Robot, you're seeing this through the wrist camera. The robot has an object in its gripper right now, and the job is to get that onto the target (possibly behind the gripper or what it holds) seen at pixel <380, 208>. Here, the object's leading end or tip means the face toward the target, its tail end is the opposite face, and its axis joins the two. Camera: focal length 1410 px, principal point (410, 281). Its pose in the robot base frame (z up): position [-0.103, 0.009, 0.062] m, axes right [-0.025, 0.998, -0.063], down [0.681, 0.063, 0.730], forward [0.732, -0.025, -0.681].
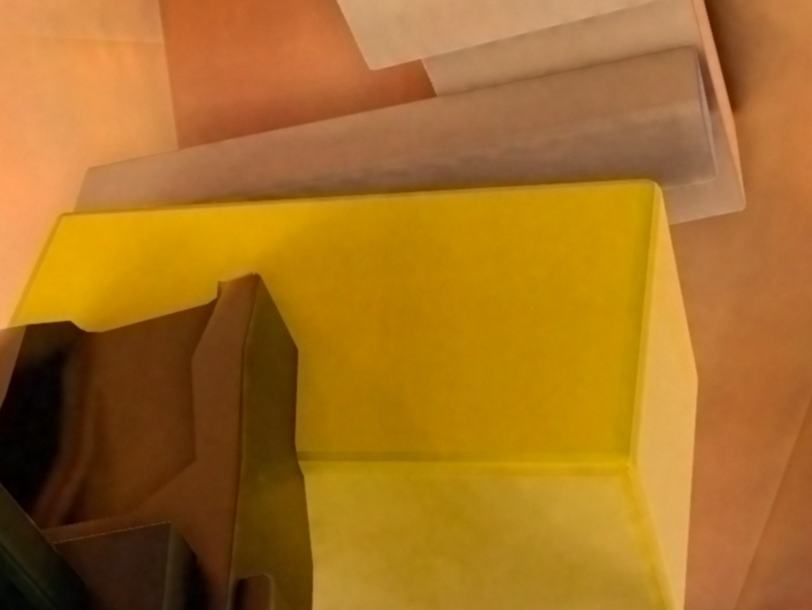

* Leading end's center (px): (379, 293)
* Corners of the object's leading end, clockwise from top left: (53, 207), (660, 171), (700, 378), (169, 385)
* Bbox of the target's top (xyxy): [64, 104, 721, 295]
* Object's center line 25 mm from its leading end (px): (325, 513)
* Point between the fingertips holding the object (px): (248, 417)
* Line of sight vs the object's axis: 53 degrees
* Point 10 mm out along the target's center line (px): (372, 277)
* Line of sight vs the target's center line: 44 degrees
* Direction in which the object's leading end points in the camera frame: [0.18, -0.77, 0.62]
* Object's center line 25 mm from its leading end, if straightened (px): (357, 505)
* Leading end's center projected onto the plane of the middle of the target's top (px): (388, 208)
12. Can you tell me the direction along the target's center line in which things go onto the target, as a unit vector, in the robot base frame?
[0.00, 0.00, -1.00]
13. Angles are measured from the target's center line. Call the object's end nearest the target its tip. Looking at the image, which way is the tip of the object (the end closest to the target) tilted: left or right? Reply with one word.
right
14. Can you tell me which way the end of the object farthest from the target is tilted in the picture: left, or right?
Left
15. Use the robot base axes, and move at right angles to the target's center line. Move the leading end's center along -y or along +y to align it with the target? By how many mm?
-y, 0.9 mm
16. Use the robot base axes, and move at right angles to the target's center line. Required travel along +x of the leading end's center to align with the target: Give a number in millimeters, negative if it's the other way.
0.0
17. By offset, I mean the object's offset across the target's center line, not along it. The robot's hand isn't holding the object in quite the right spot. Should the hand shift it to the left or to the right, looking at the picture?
It should shift it to the left.
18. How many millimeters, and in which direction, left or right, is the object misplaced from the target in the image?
0.9 mm, right
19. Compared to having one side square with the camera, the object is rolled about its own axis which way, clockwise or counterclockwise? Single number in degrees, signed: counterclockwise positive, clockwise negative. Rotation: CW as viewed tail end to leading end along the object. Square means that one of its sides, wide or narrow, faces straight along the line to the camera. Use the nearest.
25
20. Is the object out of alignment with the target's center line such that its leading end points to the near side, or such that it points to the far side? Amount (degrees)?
Near side, 5 degrees
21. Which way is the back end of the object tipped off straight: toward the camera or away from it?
The back end is tipped away from the camera.
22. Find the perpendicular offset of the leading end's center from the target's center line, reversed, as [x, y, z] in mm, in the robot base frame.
[0.0, -0.9, 0.0]
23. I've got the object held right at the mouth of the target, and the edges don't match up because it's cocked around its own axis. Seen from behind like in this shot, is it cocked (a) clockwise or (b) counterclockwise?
a
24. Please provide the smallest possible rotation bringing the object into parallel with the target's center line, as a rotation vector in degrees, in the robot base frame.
[-6, -4, 0]
